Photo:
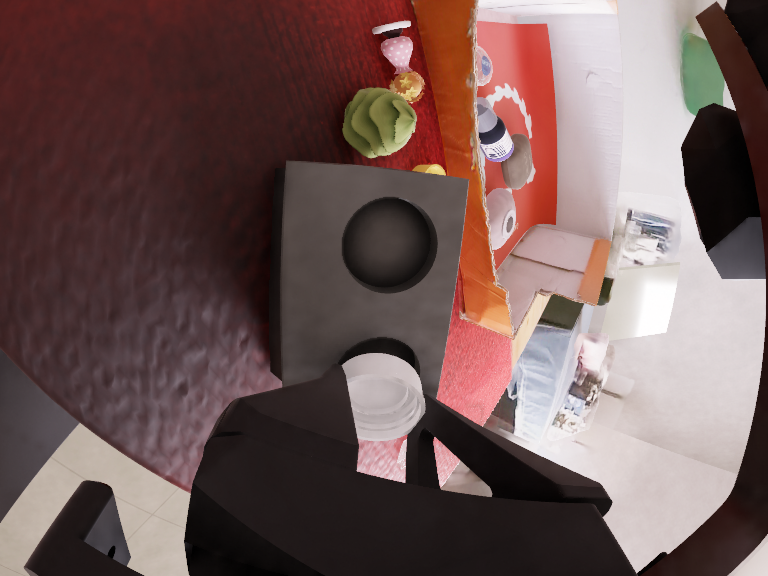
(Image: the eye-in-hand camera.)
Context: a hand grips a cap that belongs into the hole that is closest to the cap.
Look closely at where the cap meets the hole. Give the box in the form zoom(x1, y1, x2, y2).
zoom(270, 240, 450, 420)
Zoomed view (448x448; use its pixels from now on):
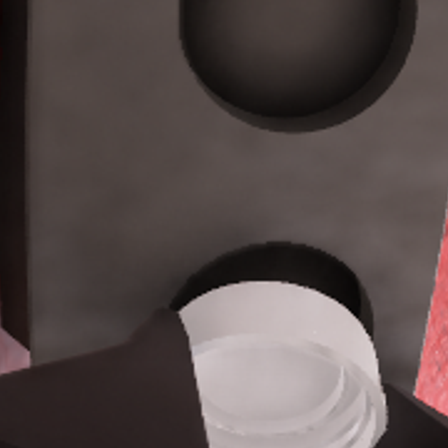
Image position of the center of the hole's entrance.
(269, 340)
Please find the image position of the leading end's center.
(266, 362)
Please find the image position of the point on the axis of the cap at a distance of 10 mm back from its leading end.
(264, 407)
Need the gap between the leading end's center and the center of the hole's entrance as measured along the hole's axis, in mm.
6.2 mm
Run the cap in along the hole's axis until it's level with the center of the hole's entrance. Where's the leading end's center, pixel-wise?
(259, 341)
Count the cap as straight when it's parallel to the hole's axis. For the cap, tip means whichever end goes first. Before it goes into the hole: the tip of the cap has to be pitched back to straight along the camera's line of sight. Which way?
Away from the lens
